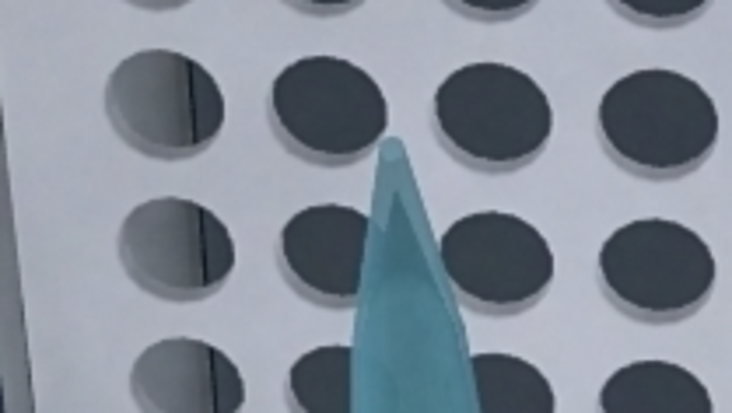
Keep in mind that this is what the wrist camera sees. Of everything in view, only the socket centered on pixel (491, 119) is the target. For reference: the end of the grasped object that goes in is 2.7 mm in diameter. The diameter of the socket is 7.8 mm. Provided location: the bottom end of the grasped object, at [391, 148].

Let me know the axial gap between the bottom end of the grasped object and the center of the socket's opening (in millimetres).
3.8
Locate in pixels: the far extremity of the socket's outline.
[473, 171]
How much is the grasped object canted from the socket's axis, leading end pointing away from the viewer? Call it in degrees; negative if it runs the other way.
10
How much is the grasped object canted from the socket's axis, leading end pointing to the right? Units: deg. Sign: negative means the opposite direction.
-8
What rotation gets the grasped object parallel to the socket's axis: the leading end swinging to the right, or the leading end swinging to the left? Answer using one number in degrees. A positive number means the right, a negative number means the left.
8
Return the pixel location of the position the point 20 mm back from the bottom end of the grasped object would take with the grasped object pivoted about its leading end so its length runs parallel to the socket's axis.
[337, 300]
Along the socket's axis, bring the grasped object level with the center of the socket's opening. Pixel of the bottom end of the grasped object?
[401, 122]
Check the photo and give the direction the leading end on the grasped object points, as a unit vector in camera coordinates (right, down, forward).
[-0.08, -0.42, 0.90]
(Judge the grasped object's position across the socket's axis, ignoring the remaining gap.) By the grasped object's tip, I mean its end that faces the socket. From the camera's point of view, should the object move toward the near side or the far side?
Toward the near side.
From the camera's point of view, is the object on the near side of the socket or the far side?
The far side.
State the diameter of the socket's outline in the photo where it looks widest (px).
122
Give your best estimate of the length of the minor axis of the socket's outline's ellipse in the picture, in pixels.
108
